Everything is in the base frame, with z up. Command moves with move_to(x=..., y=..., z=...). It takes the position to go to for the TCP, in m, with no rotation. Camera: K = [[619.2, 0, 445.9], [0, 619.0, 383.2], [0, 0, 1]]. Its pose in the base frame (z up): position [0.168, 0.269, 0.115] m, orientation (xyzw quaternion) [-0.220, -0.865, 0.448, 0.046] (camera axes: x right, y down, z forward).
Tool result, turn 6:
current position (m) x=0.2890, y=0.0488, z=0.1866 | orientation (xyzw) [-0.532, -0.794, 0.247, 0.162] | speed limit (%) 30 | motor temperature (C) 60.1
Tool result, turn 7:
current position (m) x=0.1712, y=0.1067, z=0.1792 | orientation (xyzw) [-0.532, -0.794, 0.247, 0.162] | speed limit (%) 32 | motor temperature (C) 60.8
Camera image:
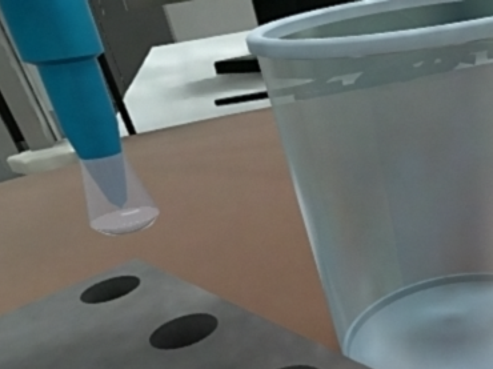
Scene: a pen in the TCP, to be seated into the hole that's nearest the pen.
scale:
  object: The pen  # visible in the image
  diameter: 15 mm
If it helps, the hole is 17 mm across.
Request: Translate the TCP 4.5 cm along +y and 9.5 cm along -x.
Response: move_to(x=0.0762, y=0.1517, z=0.1792)
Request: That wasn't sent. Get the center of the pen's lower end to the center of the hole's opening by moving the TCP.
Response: move_to(x=0.1689, y=0.1107, z=0.1519)
